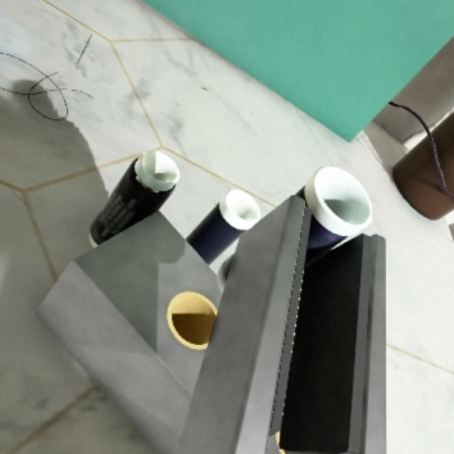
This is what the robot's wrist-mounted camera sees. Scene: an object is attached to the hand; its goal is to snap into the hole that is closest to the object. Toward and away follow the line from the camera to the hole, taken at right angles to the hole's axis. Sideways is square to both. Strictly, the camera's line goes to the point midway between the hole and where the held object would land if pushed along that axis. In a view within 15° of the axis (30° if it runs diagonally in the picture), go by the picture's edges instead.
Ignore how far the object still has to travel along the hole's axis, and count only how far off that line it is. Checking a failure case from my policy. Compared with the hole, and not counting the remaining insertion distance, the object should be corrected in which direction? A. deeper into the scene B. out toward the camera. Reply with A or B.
B
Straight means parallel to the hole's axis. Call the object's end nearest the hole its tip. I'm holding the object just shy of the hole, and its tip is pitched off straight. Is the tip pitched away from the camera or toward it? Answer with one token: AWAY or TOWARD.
AWAY
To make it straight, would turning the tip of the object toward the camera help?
Yes
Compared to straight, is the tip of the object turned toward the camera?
No
